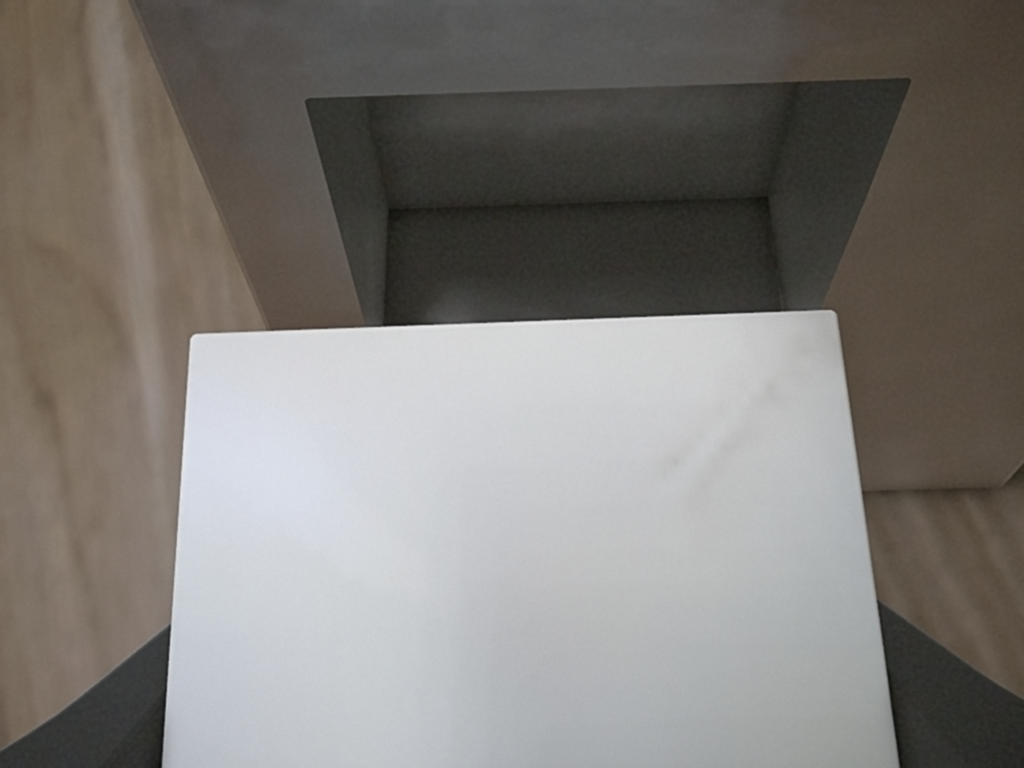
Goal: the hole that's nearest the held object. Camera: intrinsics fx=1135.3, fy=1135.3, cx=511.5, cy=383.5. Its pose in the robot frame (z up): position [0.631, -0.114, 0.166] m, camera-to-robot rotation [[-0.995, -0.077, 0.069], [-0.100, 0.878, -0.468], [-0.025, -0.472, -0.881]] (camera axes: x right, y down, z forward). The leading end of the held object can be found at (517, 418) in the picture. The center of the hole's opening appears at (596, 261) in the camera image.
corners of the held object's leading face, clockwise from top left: (188, 331), (838, 307), (731, 475), (309, 490)
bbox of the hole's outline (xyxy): [303, 77, 914, 385]
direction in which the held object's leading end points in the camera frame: [-0.03, -0.94, 0.33]
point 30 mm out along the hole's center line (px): (612, 512)
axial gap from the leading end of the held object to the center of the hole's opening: 19.3 mm
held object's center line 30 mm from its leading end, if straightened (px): (524, 713)
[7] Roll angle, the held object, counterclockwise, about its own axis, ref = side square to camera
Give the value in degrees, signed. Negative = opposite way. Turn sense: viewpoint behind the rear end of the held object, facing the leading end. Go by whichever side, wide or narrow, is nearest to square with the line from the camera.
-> 0
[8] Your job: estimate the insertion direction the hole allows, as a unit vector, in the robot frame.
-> [0.12, -0.99, 0.00]
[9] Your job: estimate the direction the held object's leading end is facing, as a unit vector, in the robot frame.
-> [0.13, -0.98, 0.15]
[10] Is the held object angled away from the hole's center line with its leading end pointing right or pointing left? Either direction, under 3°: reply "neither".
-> neither
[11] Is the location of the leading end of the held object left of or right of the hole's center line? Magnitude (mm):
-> left, 9.2 mm
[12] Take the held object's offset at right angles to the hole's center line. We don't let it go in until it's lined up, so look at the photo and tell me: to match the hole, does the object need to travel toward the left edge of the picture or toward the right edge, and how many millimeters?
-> Toward the right edge, 9.2 mm
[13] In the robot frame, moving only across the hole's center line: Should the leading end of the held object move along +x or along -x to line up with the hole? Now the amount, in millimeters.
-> -x, 9.1 mm
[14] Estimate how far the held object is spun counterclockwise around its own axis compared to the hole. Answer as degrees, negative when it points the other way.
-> 0
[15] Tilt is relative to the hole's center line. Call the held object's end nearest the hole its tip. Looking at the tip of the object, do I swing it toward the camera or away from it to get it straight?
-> Away
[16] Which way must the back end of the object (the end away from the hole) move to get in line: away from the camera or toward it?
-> Toward it
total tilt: 9°
